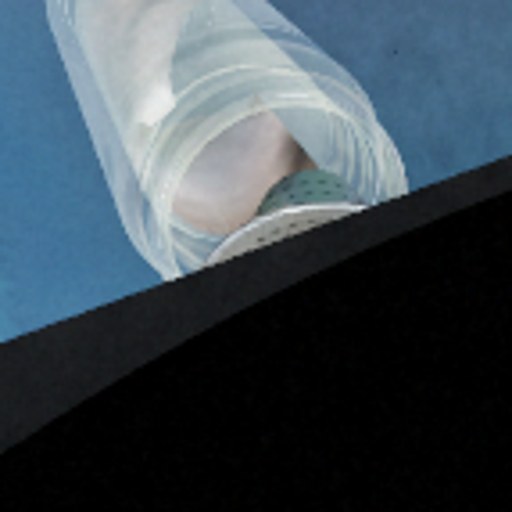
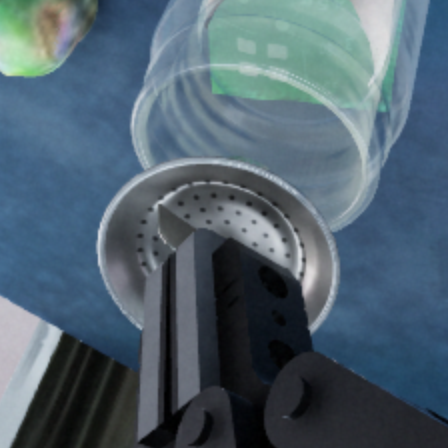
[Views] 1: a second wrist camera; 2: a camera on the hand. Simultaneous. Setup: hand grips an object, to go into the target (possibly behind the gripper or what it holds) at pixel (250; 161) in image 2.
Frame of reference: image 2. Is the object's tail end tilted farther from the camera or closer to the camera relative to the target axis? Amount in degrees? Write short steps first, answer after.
Leading end at (239, 197)
10 mm back along its center line: (231, 221)
If it were straight, that would be at (226, 232)
The difference has a component of 9.7 px closer to the camera
At about 2.91 px/mm, that's 9.7 / 2.91 = 3.3 mm
Its tail end leans asin(3.3 / 10) = 19° that way, so its leading end points farther from the camera
So: closer, 19°
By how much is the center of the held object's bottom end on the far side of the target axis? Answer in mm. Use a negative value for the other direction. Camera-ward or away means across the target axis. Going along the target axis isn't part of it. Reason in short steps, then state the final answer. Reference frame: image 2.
Image 2: leading end at (239, 197), target at (250, 161)
Image 1: leading end at (310, 209), target at (286, 218)
Let g be the gap along the axis, d the offset away from image 2's camera, and s the offset to the right in image 2
s ≈ 0.3 mm
In image 2 it looks 8.2 mm out along the axis: 0.74 g + 0.67 d = 8.2
In image 1 it looks 5.1 mm across the axis (right is positive): 0.95 d - 0.32 s = 5.1
Solving: g = 6.1 mm, d = 5.5 mm
So: 5.5
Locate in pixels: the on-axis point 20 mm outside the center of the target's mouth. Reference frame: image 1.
(315, 261)
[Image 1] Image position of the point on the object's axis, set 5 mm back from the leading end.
(312, 225)
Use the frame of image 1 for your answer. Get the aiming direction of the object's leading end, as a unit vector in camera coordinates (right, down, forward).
[-0.12, -0.58, 0.81]
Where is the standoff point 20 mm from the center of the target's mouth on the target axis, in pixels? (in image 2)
(225, 231)
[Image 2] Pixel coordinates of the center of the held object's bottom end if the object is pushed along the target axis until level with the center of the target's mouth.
(246, 177)
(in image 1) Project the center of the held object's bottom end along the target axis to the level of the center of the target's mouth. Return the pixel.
(301, 197)
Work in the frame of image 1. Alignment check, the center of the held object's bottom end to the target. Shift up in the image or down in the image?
down
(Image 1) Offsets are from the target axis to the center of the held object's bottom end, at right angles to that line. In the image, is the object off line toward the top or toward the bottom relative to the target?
Toward the top
